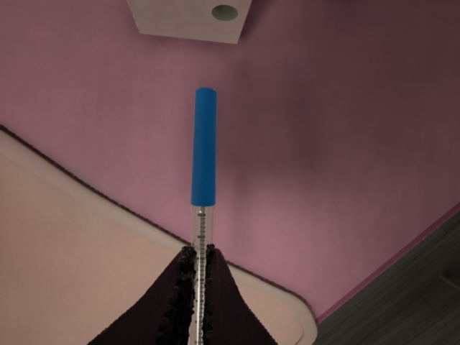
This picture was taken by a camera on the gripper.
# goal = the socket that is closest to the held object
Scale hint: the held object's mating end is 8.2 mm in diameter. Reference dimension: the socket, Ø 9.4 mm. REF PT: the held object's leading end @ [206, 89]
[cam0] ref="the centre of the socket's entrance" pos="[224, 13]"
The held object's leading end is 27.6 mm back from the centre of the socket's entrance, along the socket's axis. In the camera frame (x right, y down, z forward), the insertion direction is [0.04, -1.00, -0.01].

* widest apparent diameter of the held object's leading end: 22 px
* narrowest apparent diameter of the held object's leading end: 5 px
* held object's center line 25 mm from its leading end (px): [204, 160]
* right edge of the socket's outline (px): [237, 14]
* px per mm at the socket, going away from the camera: 1.7
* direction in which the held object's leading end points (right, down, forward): [0.03, -1.00, -0.07]
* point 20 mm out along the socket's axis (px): [222, 69]
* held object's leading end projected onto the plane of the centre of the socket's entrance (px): [209, 11]
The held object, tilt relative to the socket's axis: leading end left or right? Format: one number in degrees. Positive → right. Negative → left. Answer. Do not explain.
0
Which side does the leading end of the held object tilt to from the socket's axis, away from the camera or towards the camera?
towards
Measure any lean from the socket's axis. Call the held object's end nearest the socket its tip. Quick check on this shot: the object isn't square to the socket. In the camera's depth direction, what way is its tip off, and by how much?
Toward the camera, 4°
